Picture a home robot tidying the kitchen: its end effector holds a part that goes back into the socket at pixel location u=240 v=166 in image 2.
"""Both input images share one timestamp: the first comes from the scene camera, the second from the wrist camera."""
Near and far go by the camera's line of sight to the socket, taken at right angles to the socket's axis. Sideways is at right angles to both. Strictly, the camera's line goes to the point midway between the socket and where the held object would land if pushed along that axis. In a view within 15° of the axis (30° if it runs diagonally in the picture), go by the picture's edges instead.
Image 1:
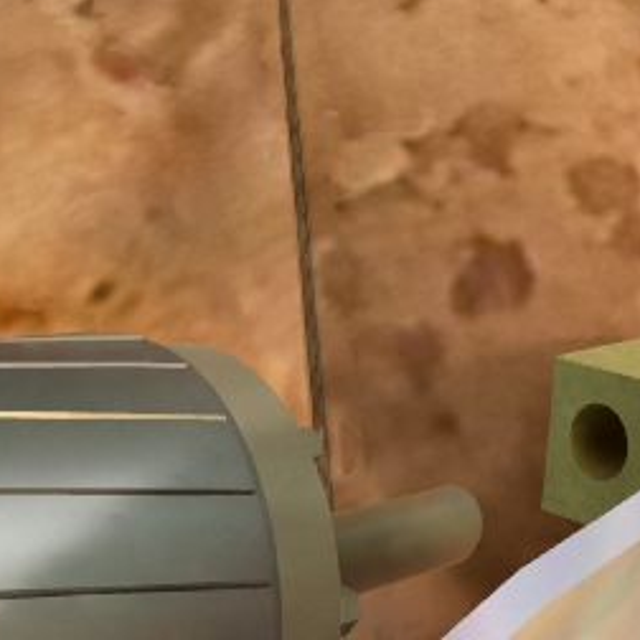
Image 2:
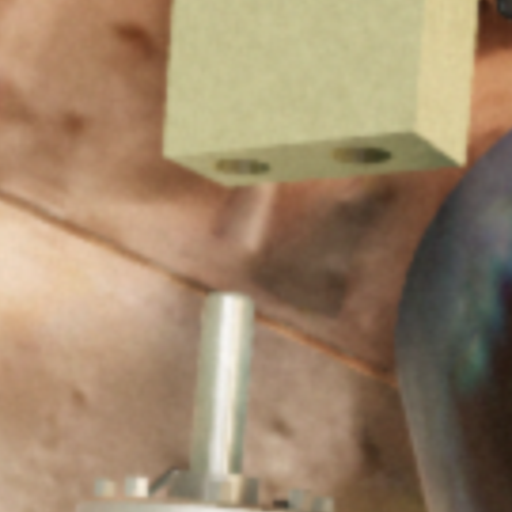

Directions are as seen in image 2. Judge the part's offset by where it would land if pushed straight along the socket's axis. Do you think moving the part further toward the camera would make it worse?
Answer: No
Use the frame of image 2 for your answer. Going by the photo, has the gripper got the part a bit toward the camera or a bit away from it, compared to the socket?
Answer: A bit away from the camera, 7 mm.
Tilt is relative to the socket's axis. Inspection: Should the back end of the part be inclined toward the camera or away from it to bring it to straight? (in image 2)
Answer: The back end should be inclined 4.1° away from the camera.
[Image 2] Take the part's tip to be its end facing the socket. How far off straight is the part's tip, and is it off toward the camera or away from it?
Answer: 4.1°, away from the camera
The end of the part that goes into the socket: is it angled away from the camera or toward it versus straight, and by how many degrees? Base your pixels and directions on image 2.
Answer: Away from the camera, 4.1°
